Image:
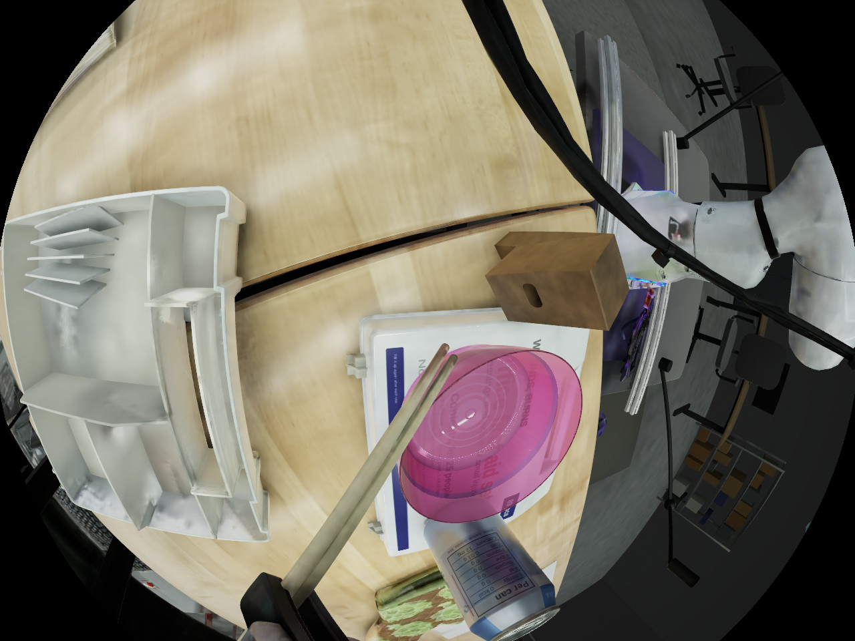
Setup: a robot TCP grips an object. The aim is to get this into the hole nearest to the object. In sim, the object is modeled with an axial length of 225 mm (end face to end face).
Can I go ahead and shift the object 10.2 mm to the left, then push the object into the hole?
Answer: Not yet. That move goes the wrong way. Swing the object's back end 13 deg to the left and 10 deg away from the viewer, pivoting on its leading end. Move the object 10.2 mm to the right. Then push it straight in.
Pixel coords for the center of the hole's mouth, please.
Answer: (532, 295)
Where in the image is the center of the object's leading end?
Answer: (450, 350)
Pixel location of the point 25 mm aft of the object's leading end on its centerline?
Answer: (422, 397)
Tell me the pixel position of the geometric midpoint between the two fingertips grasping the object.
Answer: (274, 595)
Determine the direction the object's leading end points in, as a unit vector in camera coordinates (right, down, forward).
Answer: [0.49, -0.69, 0.54]
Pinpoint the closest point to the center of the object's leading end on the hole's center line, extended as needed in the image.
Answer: (467, 367)
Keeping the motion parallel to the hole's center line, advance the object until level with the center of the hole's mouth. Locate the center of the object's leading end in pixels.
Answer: (518, 281)
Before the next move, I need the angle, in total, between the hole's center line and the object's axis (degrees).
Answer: 16
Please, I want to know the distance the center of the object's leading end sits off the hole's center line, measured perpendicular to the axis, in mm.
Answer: 10.2
